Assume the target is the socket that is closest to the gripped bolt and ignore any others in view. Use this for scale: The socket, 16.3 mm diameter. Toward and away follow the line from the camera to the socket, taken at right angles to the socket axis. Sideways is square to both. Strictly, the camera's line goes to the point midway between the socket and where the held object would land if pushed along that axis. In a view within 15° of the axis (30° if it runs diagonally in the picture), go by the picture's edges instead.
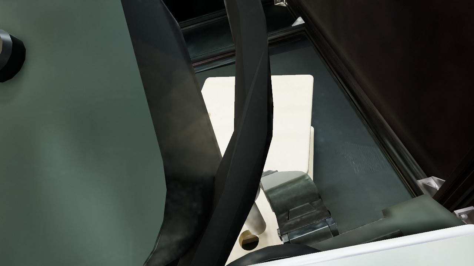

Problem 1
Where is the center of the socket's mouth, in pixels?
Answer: [248, 239]
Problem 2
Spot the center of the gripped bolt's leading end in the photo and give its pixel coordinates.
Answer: [258, 227]
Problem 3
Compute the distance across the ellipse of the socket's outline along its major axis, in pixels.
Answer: 21
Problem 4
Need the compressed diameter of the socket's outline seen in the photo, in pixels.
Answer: 20
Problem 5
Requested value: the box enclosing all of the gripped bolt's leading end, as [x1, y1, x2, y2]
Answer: [249, 219, 266, 235]
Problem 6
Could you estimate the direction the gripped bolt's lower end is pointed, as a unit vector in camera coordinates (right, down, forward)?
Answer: [0.36, 0.73, 0.59]
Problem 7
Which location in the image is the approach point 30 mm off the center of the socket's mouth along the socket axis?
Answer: [241, 226]
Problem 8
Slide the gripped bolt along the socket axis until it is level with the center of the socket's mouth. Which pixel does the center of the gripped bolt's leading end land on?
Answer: [260, 232]
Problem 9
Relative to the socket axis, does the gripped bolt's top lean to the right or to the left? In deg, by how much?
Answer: 4° left
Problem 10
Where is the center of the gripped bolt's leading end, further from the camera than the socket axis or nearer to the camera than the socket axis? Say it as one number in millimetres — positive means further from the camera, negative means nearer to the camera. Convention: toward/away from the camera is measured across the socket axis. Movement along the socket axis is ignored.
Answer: 1
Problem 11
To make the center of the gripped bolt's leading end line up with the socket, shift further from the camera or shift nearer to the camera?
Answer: nearer
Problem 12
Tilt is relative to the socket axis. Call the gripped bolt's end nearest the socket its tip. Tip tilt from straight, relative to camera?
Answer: 14° toward the camera.
